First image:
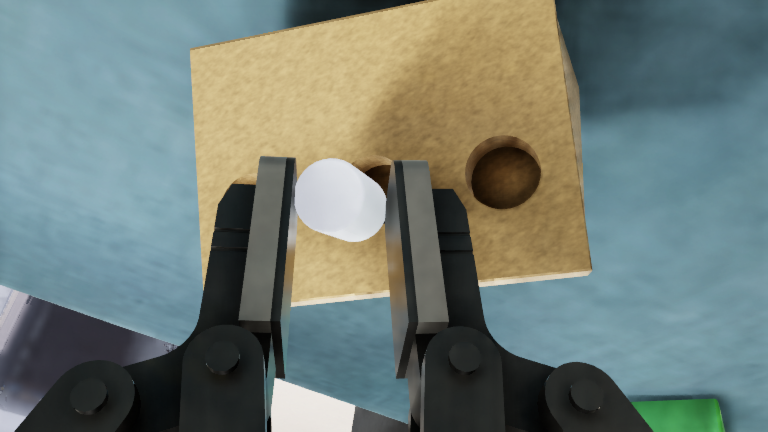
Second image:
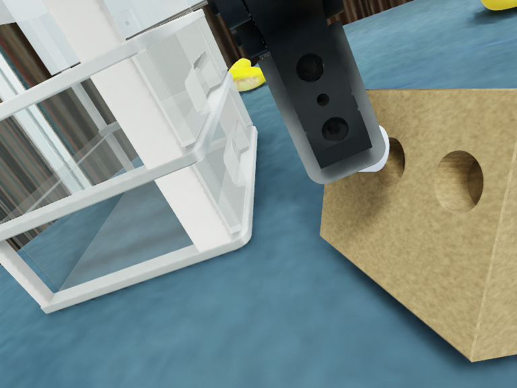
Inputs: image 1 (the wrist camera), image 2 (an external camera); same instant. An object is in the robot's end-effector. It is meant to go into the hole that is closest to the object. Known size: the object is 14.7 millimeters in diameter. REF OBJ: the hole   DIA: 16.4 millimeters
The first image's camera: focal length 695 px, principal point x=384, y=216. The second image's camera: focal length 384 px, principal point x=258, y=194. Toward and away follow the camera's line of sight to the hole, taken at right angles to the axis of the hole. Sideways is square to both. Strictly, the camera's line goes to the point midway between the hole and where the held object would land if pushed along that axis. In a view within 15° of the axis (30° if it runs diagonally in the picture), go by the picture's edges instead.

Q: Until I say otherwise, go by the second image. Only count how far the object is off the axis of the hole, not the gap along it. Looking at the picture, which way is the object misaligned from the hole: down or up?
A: Up

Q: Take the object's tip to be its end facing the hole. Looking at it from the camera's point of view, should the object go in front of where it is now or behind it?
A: behind

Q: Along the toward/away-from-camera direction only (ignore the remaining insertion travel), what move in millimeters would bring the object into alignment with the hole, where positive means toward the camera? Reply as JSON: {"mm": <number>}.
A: {"mm": -3}
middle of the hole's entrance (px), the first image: x=372, y=190
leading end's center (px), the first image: x=355, y=208
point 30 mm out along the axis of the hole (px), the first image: x=330, y=165
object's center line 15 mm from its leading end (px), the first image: x=334, y=198
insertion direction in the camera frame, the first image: [0.24, 0.12, 0.96]
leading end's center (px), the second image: x=376, y=148
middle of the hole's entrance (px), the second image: x=389, y=162
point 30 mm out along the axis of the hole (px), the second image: x=304, y=162
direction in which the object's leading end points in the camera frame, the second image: [0.96, -0.03, 0.27]
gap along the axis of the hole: 7 mm
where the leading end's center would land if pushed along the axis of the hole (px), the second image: x=395, y=148
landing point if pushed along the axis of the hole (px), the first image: x=364, y=212
